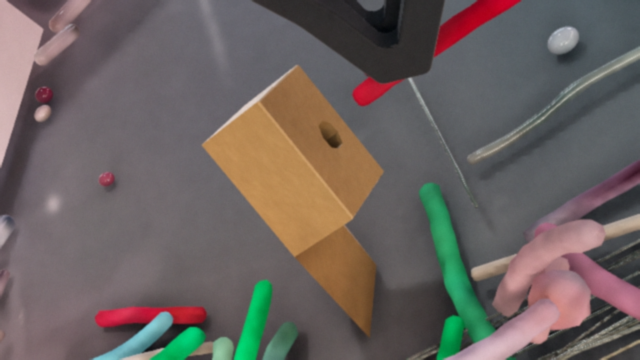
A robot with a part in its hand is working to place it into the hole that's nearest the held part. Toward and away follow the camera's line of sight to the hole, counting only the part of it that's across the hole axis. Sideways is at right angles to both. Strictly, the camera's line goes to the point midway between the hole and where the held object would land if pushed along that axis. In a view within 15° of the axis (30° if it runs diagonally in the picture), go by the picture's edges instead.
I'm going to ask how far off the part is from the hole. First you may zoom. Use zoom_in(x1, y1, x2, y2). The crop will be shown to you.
zoom_in(240, 40, 380, 180)
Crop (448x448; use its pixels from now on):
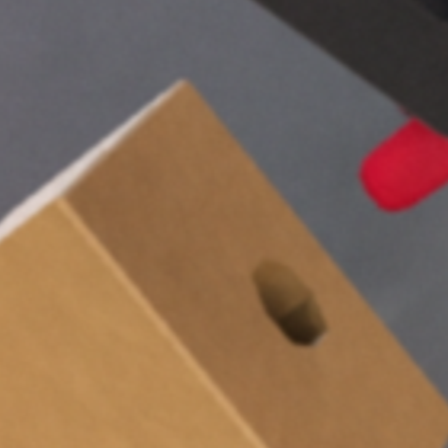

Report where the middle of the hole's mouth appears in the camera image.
(290, 304)

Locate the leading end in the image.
(372, 192)

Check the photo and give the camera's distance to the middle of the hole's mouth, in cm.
29.5 cm

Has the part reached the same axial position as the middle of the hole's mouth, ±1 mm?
no

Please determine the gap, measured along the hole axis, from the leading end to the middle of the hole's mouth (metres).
0.014 m

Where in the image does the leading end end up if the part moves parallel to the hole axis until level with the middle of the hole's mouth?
(252, 278)

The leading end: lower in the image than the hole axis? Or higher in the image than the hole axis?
higher

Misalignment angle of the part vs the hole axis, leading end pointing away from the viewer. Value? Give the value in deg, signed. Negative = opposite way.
-1

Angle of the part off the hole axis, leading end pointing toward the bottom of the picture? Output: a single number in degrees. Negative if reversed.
-2

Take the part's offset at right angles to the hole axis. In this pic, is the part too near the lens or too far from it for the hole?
Too near

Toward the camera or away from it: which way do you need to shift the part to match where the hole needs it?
Away

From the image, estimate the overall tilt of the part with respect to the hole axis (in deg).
2°
